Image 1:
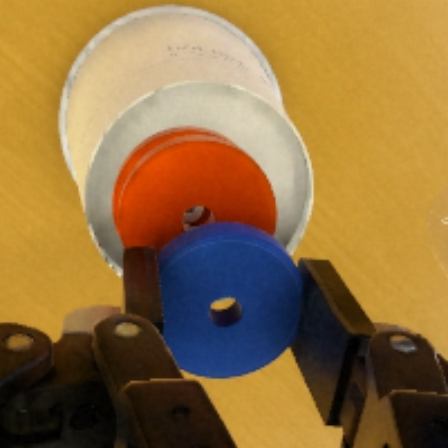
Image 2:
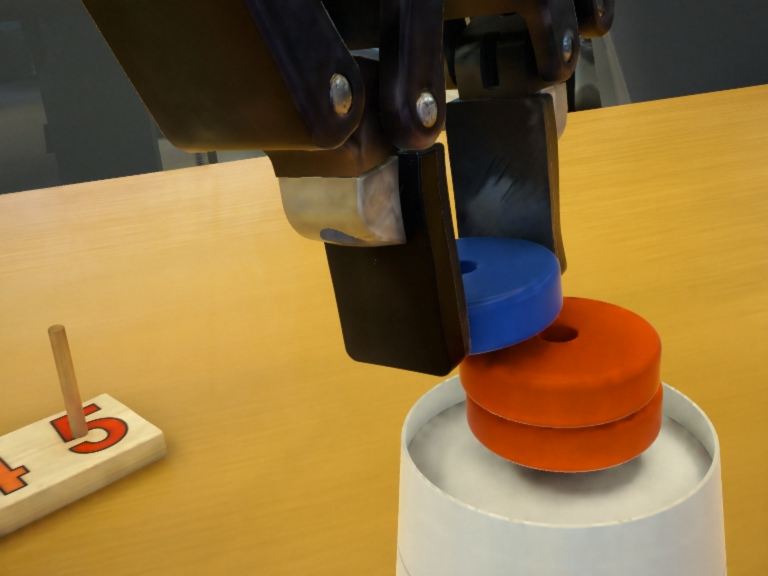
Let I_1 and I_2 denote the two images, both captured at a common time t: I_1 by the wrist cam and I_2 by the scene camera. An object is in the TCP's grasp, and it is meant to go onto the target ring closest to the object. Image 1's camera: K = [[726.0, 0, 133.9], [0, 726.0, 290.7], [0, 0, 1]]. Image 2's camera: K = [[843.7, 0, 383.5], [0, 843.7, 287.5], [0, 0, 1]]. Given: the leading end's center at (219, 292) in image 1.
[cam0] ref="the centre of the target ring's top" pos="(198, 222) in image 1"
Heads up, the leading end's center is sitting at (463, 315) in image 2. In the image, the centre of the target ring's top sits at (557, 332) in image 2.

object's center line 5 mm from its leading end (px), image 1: (222, 302)
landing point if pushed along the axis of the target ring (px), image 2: (464, 330)
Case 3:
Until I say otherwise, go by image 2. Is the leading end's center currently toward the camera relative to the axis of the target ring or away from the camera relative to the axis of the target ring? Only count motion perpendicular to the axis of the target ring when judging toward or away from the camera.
away
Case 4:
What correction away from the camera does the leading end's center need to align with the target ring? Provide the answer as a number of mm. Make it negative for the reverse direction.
-1.5
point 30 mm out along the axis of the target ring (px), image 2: (557, 177)
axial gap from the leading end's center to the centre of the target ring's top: 3.1 mm
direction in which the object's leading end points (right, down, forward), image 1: [-0.03, -0.45, 0.89]
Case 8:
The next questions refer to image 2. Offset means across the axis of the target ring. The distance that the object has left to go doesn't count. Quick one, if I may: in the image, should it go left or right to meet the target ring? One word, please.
right
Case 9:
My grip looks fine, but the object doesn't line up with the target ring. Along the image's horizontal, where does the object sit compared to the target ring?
To the left of it.
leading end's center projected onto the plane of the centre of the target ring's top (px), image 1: (218, 288)
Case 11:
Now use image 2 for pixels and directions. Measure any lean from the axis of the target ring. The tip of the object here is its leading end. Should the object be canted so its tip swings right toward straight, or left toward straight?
Left
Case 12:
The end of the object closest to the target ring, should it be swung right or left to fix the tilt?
It should be swung left.
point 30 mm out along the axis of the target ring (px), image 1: (213, 266)
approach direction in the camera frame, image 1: [-0.02, -0.38, 0.93]
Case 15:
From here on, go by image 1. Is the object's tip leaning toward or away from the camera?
It's leaning toward the camera.
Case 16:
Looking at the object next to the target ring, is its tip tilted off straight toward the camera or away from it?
Its tip is tilted off toward the camera.
